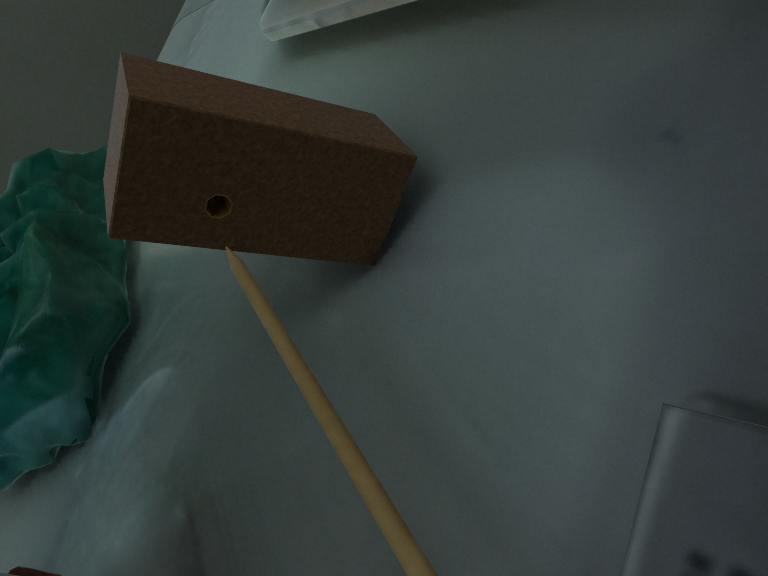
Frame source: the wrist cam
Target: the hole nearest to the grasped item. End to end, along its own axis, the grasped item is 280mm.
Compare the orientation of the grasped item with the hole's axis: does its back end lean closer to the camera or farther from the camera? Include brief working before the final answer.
If it were straight, the grasped item would be seen about 33° from end-on
It's seen about 31° from end-on
Its back end leans 33 - 31 = 2° closer to the camera, so its leading end points farther from the camera
Final answer: Closer
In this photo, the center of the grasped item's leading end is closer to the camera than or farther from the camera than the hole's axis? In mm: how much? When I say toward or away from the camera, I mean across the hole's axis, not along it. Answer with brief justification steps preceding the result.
Leading end at (226, 247), hole at (218, 206)
Gap along the axis ≈ 30.6 mm
Pushed straight in, it lands at (210, 201)
Its miss has a component of 7.8 px closer to the camera
Scale that way ≈ 2.61 px/mm
Offset = 7.8 / 2.61 = 3.0 mm
Final answer: Closer, 3.0 mm
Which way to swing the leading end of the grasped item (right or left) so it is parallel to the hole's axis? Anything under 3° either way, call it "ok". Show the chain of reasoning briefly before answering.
Leading end at (226, 247)
50 mm back along its center line: (281, 339)
If it were straight, that would be at (263, 352)
The difference has a component of 21.1 px right
At about 4.16 px/mm, that's 21.1 / 4.16 = 5.1 mm
Its back end leans asin(5.1 / 50) = 6° that way, so its leading end points left
Final answer: Right
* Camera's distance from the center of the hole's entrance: 22.2 cm
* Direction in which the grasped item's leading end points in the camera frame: [-0.46, -0.50, 0.73]
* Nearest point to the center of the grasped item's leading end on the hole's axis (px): (235, 252)
